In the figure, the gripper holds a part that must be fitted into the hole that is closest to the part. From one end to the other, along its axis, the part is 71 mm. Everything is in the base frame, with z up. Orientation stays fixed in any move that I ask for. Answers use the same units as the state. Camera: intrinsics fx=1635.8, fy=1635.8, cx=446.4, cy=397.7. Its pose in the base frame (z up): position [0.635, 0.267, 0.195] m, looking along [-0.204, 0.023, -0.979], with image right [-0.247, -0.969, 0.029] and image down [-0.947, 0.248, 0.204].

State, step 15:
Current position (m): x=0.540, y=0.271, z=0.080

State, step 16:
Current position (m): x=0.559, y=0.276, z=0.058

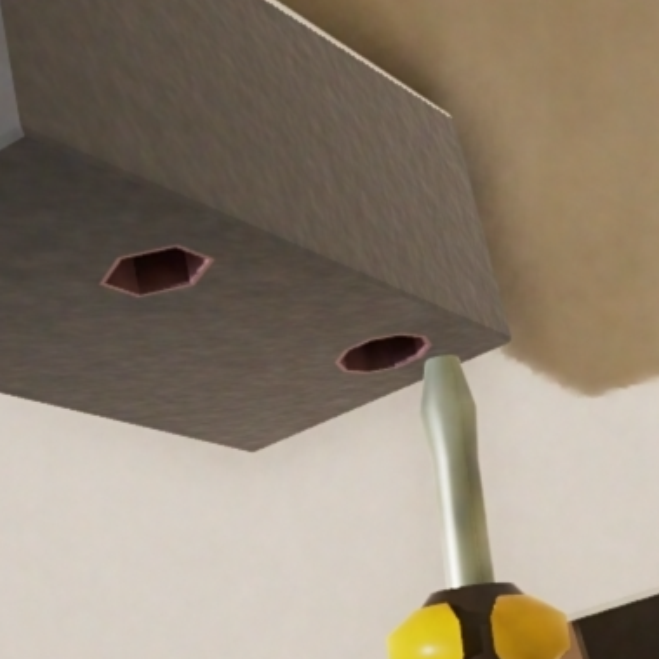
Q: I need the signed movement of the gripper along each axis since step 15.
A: x=0.019, y=0.005, z=-0.022
